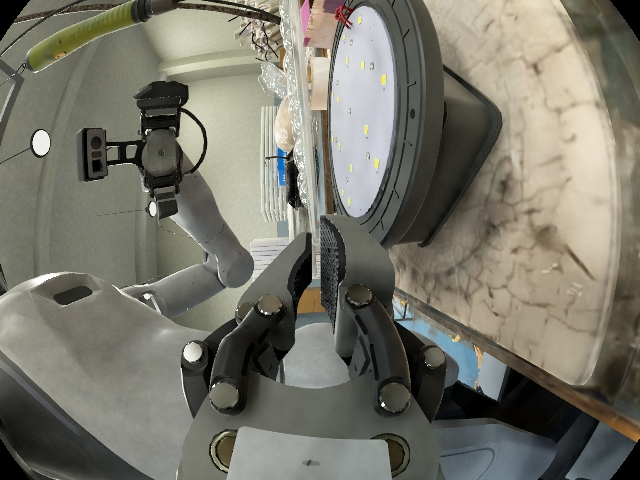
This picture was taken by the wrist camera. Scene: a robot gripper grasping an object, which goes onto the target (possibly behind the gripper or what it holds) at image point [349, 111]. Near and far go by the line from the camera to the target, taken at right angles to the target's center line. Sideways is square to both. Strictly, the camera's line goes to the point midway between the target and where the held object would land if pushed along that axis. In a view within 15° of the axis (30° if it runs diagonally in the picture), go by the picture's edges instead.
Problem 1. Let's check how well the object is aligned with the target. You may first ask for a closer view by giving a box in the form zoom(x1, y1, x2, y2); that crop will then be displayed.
zoom(150, 0, 510, 360)
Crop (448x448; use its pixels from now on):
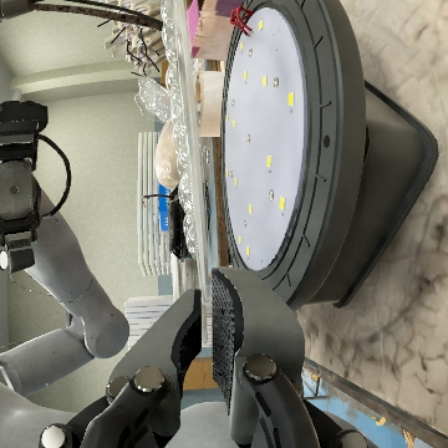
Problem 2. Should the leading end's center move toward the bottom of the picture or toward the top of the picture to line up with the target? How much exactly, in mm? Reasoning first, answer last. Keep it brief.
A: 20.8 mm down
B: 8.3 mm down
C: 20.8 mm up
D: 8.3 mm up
Leading end at (189, 123), target at (247, 138)
Gap along the axis ≈ 33.9 mm
Pushed straight on, it lands at (249, 124)
Its miss has a component of 13.9 px toward the top of the picture
Scale that way ≈ 1.68 px/mm
Offset = 13.9 / 1.68 = 8.3 mm
Answer: B
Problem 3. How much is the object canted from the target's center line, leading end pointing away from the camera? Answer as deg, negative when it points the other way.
-3
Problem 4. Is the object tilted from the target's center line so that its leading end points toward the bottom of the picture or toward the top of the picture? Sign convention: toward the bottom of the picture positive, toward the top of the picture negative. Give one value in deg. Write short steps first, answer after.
Leading end at (189, 123)
10 mm back along its center line: (171, 125)
If it were straight, that would be at (171, 123)
The difference has a component of 1.7 px toward the bottom of the picture
At about 1.75 px/mm, that's 1.7 / 1.75 = 1.0 mm
Its tail end leans asin(1.0 / 10) = 6° that way, so its leading end points toward the top of the picture
Answer: -6
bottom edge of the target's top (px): (241, 260)
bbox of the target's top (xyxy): [223, 7, 301, 270]
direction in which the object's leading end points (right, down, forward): [0.99, -0.12, 0.03]
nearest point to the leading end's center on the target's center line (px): (188, 137)
